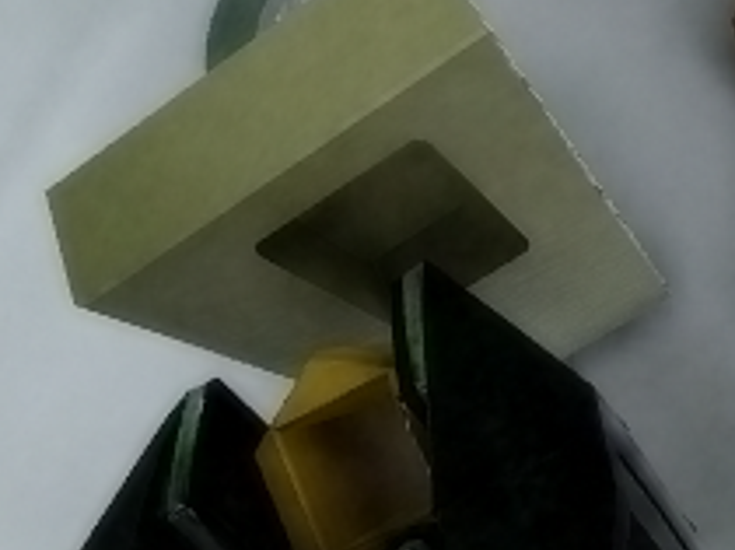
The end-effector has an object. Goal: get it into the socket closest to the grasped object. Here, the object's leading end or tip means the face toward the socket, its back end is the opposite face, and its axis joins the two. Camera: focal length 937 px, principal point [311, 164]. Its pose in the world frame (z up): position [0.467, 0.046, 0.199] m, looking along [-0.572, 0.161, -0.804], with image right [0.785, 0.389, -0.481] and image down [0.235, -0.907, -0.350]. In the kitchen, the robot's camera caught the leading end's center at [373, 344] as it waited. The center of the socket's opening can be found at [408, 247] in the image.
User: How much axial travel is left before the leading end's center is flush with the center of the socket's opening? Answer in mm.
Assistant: 10.0 mm
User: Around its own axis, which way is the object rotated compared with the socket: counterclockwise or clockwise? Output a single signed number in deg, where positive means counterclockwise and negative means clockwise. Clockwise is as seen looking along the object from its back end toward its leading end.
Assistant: 2
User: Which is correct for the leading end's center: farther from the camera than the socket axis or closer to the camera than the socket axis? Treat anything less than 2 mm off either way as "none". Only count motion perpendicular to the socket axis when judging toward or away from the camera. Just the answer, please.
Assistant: Farther
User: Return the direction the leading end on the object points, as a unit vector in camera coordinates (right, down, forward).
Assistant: [-0.41, -0.86, 0.31]
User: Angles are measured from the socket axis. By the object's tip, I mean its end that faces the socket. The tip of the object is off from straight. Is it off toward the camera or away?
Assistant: toward
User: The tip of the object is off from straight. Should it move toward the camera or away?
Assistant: away
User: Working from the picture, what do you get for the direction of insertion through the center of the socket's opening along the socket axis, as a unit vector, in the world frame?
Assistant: [-0.77, 0.64, 0.00]
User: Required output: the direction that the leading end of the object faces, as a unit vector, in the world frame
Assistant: [-0.70, 0.67, 0.25]
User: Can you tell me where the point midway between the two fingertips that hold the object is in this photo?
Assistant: [361, 399]
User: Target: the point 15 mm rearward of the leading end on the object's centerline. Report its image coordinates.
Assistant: [419, 441]
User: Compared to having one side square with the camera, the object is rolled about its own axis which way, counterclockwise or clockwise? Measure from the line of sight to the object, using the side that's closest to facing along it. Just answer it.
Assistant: Counterclockwise
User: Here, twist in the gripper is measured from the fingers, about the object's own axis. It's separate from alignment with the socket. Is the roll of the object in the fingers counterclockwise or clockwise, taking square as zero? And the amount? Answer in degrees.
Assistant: 0°
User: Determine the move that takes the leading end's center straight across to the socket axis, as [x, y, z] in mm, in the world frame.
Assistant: [7.2, 8.6, 0.2]
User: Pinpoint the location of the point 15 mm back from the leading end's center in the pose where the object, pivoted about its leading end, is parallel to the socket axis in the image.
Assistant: [415, 438]
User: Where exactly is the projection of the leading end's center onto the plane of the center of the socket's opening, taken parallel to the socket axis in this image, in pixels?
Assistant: [347, 287]
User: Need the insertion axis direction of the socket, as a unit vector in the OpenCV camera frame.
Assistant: [-0.35, -0.76, 0.54]
